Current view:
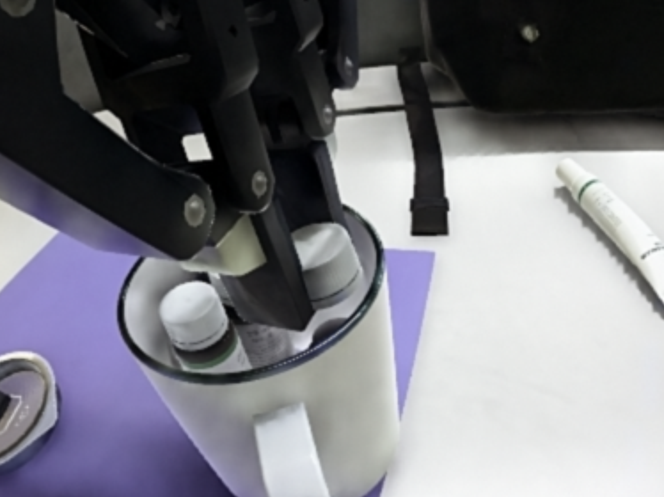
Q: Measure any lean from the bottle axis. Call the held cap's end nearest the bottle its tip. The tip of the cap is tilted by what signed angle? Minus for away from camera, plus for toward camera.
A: +5°
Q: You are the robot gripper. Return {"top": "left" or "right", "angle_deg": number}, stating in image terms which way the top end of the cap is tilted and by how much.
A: {"top": "left", "angle_deg": 9}
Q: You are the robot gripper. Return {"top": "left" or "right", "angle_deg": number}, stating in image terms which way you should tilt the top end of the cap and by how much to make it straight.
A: {"top": "right", "angle_deg": 9}
